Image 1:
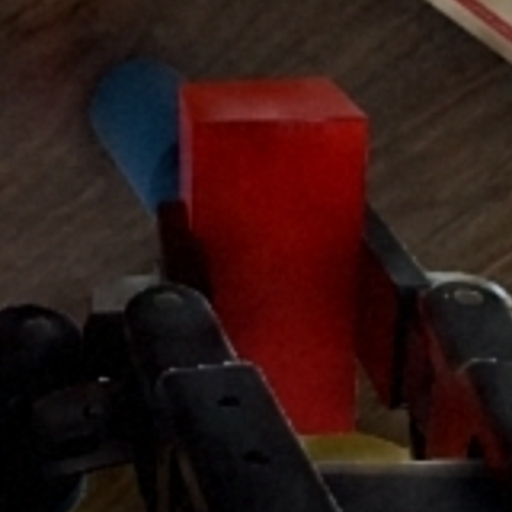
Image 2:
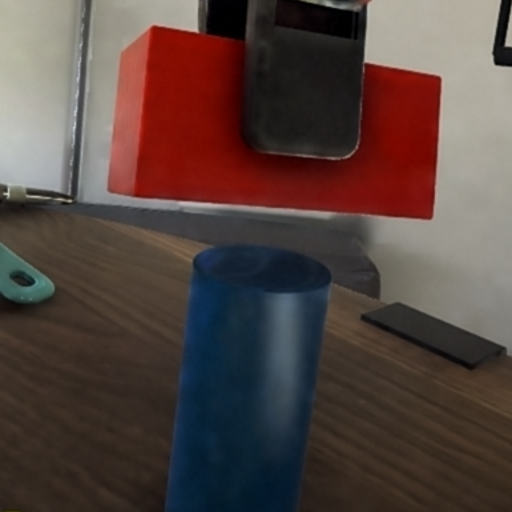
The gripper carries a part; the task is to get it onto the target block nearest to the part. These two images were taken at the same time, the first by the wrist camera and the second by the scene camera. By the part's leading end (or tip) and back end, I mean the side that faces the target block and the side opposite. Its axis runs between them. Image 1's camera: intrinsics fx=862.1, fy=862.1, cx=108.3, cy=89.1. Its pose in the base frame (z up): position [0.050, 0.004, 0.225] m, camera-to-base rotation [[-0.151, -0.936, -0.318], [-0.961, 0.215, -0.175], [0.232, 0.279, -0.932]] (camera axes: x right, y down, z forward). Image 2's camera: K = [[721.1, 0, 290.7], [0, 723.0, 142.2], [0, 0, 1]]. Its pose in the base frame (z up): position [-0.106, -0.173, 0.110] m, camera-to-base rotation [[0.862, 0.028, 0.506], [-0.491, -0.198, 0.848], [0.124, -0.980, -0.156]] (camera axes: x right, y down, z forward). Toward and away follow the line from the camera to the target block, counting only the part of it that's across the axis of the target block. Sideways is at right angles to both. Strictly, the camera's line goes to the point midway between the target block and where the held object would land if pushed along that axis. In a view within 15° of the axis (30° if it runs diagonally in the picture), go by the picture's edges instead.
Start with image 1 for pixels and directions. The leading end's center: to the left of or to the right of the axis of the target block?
right
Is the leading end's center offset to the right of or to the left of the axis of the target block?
right
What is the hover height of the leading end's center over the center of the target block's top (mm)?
13.8
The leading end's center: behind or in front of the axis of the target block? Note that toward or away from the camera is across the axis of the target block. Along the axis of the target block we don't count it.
behind
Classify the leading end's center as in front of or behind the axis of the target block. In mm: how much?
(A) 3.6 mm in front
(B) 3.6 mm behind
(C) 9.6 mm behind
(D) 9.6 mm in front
B
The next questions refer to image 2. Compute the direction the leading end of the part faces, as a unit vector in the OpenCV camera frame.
[-0.08, 0.99, -0.07]
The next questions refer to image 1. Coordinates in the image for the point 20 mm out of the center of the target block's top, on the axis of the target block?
(248,227)
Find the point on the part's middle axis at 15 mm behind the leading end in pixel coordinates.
(265,251)
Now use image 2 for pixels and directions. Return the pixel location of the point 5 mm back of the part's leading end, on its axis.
(270,181)
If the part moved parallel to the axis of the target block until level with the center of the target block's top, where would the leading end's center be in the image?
(260,271)
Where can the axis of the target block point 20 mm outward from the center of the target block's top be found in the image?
(274,173)
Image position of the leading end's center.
(268,206)
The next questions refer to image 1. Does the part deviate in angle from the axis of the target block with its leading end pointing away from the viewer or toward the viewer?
away
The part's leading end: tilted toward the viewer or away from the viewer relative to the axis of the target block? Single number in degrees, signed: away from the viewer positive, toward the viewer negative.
11
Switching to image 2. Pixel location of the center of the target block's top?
(263,265)
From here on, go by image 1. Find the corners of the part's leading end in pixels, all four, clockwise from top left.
(178,81), (327,76), (318,348), (181,353)
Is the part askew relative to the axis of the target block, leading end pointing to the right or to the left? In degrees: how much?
8° right
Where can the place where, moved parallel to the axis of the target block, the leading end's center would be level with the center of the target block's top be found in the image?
(227,194)
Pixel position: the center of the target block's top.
(213,188)
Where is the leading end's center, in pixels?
(251,220)
